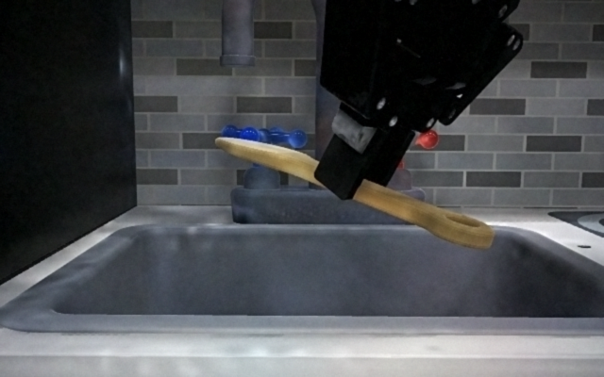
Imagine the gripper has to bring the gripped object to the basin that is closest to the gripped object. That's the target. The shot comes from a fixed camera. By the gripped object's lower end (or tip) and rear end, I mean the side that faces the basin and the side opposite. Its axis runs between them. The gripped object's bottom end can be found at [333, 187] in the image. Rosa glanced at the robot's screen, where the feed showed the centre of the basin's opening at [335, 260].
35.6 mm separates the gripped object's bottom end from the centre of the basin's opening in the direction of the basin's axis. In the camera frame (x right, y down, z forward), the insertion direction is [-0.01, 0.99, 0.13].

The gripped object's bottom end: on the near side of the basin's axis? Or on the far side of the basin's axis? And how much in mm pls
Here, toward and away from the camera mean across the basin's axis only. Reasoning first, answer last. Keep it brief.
Lower end at [333, 187], basin at [335, 260]
Gap along the axis ≈ 35.6 mm
Pushed straight in, it lands at [332, 259]
Its miss has a component of 0.9 px to the far side
Scale that way ≈ 0.51 px/mm
Offset = 0.9 / 0.51 = 1.8 mm
So: 1.8 mm to the far side
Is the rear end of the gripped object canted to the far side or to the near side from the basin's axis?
near side
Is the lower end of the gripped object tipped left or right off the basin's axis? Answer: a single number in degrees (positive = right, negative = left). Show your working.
Lower end at [333, 187]
10 mm back along its center line: [338, 168]
If it were straight, that would be at [333, 167]
The difference has a component of 5.0 px right
At about 2.08 px/mm, that's 5.0 / 2.08 = 2.4 mm
Its rear end leans asin(2.4 / 10) = 14° that way, so its lower end points left
So: -14
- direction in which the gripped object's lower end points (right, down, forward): [-0.24, 0.95, 0.21]
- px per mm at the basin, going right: 2.0
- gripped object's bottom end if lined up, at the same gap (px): [336, 188]
